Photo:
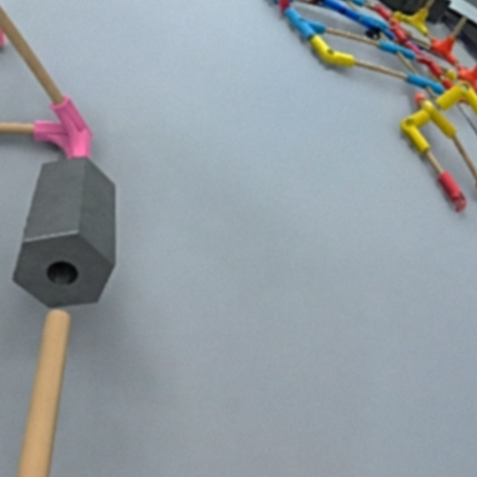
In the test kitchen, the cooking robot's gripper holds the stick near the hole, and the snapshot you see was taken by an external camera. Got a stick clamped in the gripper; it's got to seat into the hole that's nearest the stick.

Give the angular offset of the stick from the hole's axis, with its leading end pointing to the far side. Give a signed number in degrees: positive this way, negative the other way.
0
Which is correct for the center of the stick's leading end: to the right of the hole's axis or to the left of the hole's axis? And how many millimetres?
0 mm
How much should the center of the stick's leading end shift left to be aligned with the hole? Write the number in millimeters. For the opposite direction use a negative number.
0
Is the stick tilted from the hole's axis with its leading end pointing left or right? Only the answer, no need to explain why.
Right
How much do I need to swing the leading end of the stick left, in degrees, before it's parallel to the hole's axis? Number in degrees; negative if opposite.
+2
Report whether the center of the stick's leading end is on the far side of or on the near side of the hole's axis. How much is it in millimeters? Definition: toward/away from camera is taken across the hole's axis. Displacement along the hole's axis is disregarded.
Near side, 3 mm
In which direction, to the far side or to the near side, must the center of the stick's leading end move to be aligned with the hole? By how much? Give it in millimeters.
Far side, 3 mm
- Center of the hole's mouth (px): [62, 273]
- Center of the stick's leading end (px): [58, 317]
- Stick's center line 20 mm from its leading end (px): [44, 407]
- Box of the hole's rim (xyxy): [46, 261, 77, 285]
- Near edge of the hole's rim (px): [63, 261]
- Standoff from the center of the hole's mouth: 16 mm
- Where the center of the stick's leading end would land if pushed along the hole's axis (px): [65, 262]
